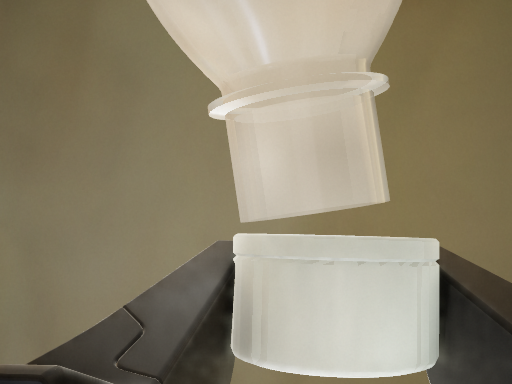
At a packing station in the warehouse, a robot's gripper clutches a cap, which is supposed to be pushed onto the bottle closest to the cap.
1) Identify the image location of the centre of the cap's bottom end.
(334, 236)
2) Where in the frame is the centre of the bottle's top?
(314, 211)
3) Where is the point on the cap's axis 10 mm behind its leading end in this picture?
(333, 299)
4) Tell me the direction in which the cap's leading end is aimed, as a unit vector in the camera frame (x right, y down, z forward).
[0.03, -1.00, 0.08]
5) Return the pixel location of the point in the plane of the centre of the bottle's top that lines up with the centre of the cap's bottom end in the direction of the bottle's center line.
(330, 209)
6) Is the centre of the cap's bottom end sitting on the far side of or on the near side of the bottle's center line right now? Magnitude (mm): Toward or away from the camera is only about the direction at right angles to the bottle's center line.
Can't tell exactly from this view: probably between 15.0 mm to the near side and 11.0 mm to the far side. A closer look or another angle would help.
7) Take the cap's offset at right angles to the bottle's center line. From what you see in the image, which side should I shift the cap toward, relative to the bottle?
The left
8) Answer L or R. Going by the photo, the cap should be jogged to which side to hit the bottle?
L
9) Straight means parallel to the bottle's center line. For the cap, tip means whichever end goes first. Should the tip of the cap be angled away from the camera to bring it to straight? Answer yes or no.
no
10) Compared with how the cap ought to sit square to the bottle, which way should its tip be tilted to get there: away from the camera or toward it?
Toward it
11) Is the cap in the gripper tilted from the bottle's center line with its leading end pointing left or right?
right
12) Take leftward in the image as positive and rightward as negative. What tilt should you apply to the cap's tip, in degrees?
9°
